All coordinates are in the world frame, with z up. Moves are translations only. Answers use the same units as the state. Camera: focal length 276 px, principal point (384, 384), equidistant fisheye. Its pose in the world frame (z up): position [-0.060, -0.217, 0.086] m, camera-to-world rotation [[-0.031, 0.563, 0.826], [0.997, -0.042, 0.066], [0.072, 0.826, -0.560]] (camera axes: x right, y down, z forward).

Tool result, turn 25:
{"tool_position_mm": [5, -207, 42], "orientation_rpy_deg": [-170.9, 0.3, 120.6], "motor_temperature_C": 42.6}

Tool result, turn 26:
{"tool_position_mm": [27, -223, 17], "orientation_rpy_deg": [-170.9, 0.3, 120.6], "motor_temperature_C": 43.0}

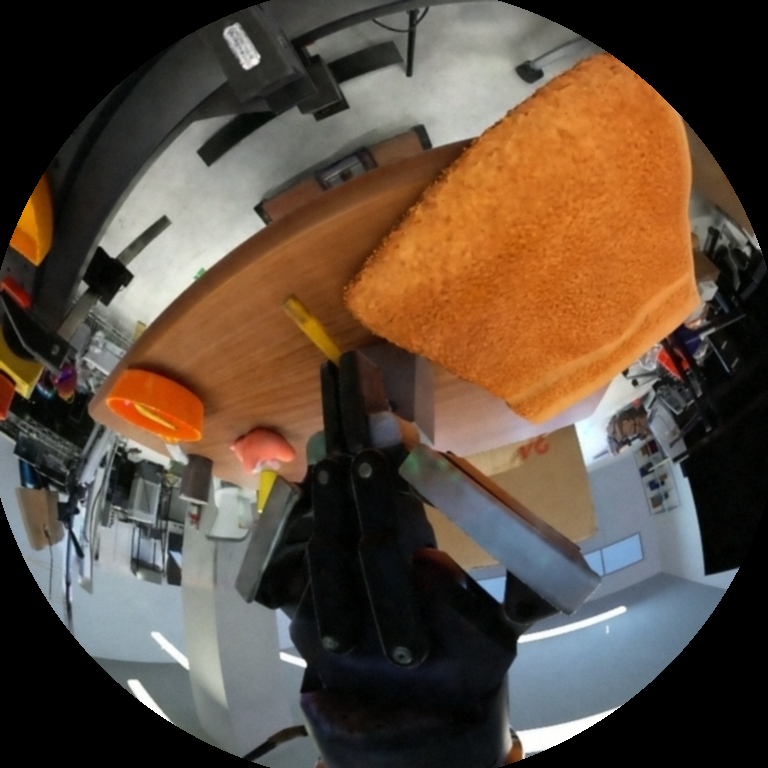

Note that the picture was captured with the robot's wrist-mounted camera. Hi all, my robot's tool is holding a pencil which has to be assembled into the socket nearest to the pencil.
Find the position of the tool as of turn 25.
[5, -207, 42]
